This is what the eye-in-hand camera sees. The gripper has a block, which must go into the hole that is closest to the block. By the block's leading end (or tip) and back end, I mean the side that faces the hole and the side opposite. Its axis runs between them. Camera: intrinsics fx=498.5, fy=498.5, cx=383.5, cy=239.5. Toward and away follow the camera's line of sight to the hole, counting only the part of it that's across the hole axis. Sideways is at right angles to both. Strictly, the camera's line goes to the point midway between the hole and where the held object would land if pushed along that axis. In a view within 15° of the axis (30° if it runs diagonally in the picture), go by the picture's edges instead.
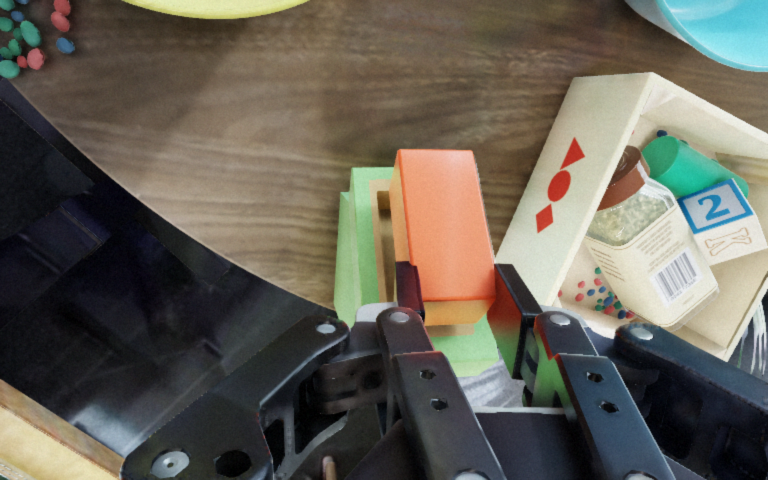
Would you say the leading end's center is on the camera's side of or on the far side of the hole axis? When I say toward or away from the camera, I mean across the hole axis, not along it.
Camera's side
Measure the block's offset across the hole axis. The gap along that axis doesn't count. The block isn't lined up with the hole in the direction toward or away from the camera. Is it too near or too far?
Too near
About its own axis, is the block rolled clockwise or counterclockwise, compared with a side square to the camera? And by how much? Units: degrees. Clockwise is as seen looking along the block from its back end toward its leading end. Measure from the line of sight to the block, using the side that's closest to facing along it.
32° counterclockwise
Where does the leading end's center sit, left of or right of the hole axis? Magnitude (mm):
4.6 mm right
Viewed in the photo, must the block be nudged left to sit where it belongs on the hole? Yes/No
Yes
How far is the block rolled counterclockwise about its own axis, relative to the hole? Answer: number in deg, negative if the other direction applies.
0
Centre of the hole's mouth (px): [418, 252]
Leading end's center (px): [430, 253]
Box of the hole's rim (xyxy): [376, 189, 465, 324]
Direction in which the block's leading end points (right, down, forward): [-0.14, 0.44, 0.89]
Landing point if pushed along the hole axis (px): [427, 260]
